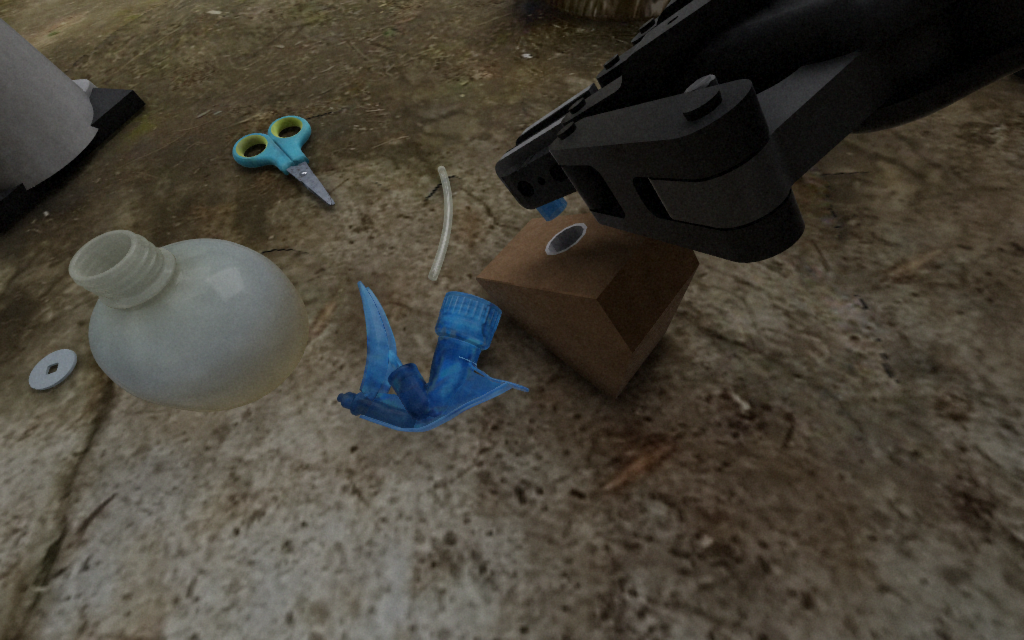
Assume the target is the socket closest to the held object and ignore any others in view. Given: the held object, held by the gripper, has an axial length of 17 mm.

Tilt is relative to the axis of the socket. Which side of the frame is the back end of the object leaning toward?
Left

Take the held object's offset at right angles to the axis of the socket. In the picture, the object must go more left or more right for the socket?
More left

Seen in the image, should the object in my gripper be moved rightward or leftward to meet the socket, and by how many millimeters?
Leftward, 3 mm

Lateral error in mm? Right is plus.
3 mm

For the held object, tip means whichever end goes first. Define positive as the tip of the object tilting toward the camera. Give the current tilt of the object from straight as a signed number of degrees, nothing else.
5

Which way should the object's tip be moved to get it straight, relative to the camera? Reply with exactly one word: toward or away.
away
